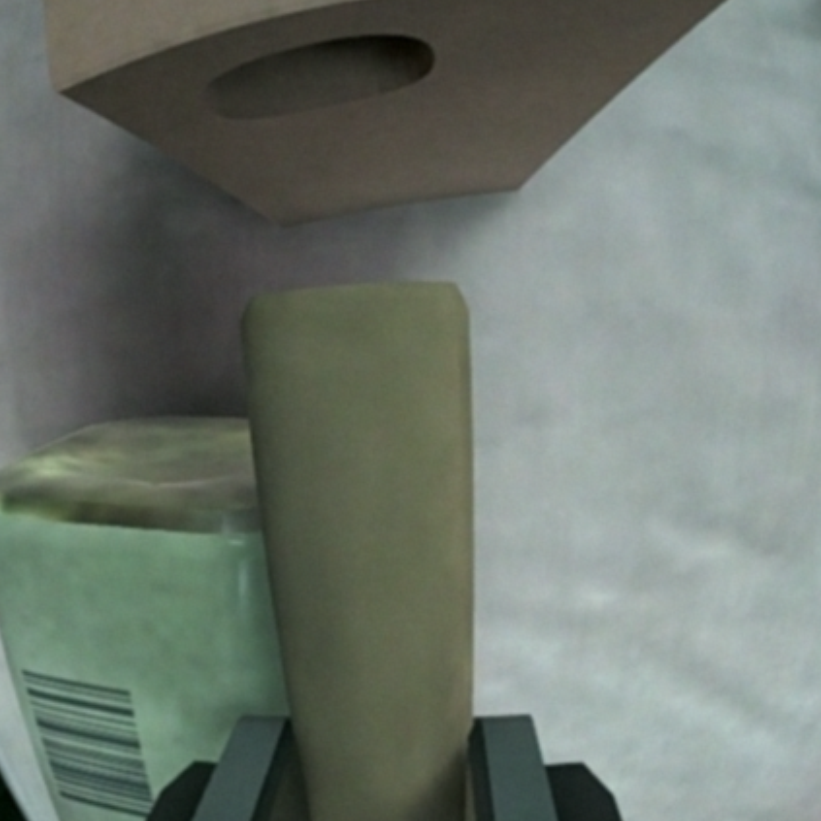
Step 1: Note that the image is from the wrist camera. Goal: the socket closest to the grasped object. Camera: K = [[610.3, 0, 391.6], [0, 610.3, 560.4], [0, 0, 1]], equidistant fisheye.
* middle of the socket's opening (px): (318, 79)
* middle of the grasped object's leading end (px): (353, 289)
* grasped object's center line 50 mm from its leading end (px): (388, 789)
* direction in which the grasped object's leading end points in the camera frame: [-0.05, -0.92, -0.38]
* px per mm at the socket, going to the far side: 4.4
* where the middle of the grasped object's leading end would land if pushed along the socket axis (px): (312, 79)
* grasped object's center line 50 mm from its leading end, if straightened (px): (443, 781)
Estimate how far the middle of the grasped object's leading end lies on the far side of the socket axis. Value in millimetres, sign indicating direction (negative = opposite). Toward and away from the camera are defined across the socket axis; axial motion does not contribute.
-0.2
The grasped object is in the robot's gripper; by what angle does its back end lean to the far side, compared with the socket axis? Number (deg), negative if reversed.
-0.3
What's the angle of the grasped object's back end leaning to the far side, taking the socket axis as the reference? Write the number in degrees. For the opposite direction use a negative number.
-0.3
